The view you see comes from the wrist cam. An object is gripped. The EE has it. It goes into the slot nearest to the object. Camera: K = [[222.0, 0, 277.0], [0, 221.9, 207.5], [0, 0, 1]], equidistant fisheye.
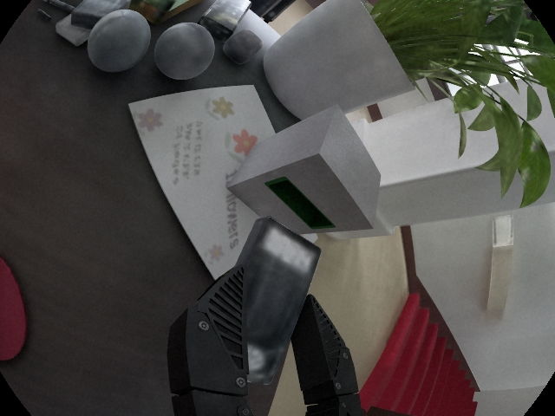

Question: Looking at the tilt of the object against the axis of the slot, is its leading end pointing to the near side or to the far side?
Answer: Near side

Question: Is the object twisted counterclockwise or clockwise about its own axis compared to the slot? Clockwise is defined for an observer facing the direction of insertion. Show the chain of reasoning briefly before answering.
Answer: Across its leading end, its midline runs from (263, 215) to (314, 249)
Matched to the slot, that would run from (266, 214) to (311, 249)
So it's rolled about 8° counterclockwise
So: Counterclockwise

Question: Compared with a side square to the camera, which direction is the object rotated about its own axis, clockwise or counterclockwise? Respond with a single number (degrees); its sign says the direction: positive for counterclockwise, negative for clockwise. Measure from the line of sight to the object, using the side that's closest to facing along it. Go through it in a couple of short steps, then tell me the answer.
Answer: Across its leading end, its midline runs from (263, 215) to (314, 249)
Square to the camera, that would run from (258, 220) to (324, 246)
So it's rolled about 33° clockwise
So: -33

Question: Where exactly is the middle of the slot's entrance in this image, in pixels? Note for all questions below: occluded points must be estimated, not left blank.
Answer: (302, 206)

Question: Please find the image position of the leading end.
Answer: (291, 233)

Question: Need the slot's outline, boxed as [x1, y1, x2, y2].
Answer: [268, 180, 331, 227]

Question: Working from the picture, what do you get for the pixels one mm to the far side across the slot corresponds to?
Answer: 0.7

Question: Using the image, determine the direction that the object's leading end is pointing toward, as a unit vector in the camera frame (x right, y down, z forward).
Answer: [0.36, -0.83, 0.42]

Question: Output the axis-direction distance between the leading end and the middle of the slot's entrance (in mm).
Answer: 25.3

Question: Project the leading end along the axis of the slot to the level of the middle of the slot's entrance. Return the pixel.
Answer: (301, 206)

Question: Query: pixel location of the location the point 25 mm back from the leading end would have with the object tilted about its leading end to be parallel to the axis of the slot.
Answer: (278, 264)
